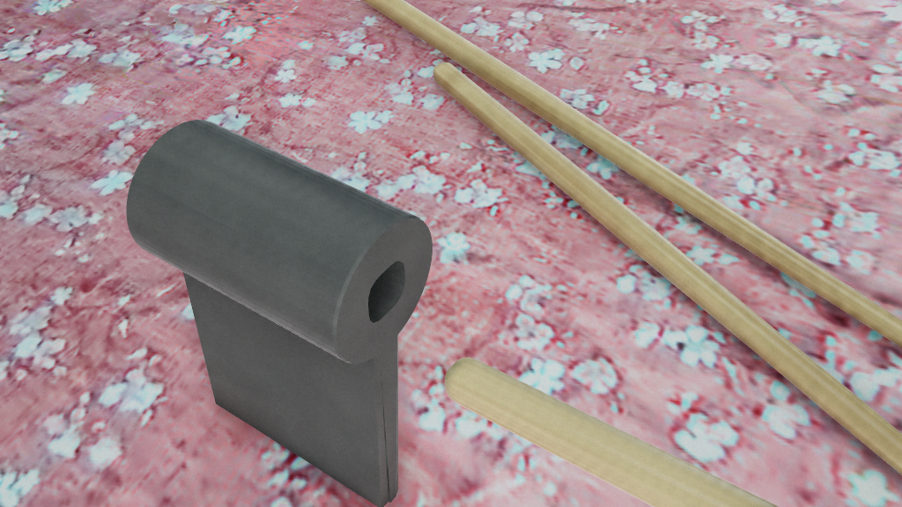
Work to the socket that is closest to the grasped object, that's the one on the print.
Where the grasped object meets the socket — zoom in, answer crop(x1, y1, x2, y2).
crop(280, 170, 610, 500)
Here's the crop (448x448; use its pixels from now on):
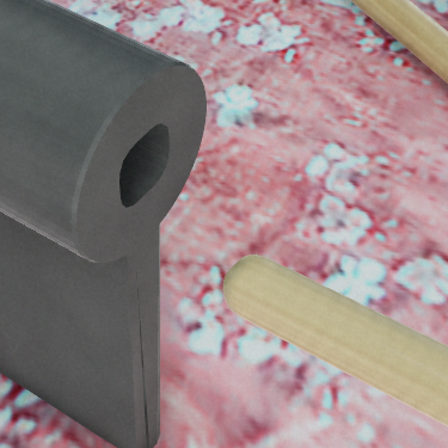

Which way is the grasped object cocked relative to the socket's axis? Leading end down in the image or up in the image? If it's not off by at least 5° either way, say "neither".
neither

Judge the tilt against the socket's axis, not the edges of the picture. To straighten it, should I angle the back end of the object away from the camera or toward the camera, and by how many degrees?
Away from the camera, 8 degrees

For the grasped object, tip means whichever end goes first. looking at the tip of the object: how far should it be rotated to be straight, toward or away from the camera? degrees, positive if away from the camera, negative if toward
-8°
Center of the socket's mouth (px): (145, 165)
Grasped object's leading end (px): (232, 276)
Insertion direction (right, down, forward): [-0.83, -0.39, 0.41]
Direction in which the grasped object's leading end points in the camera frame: [-0.78, -0.33, 0.53]
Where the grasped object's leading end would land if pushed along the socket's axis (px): (123, 218)
